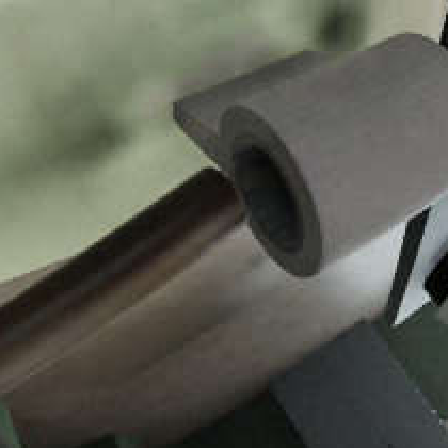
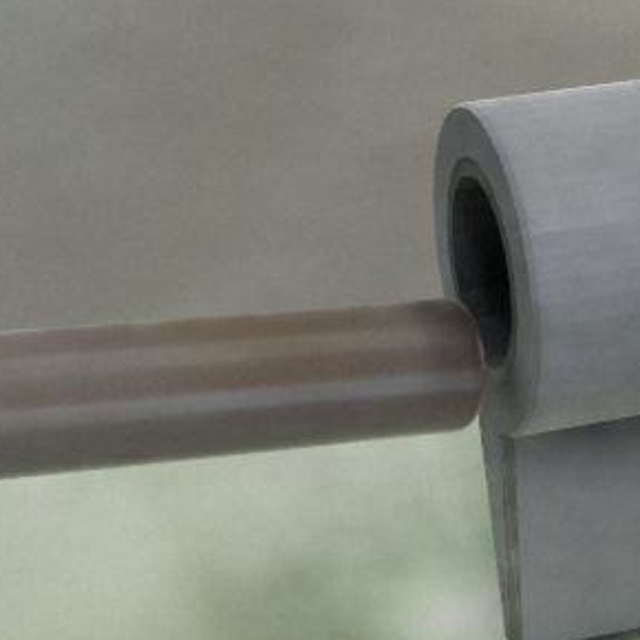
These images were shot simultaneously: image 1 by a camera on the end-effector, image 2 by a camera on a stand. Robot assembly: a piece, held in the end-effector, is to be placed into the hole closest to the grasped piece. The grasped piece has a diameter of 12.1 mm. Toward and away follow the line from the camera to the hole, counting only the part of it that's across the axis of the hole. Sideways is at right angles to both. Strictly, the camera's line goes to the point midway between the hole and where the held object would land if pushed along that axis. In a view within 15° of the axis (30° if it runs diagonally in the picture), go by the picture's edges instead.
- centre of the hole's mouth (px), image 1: (265, 193)
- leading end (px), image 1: (227, 192)
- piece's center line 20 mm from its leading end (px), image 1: (131, 262)
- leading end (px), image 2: (460, 364)
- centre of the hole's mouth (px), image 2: (480, 272)
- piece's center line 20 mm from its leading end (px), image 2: (252, 382)
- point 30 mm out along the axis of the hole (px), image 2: (151, 322)
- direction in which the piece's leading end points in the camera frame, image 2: [0.88, -0.10, 0.46]
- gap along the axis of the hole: 3.2 mm
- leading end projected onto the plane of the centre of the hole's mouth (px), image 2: (494, 358)
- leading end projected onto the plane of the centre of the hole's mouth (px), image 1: (244, 185)
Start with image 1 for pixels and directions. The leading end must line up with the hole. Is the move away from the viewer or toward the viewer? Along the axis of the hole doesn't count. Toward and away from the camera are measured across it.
toward
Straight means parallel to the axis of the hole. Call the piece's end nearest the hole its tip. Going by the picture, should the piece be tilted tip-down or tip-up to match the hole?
tip-down
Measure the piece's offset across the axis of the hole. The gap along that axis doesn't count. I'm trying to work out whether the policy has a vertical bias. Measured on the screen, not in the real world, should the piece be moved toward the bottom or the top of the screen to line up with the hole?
Bottom
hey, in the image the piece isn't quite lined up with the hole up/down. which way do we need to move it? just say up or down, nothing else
down
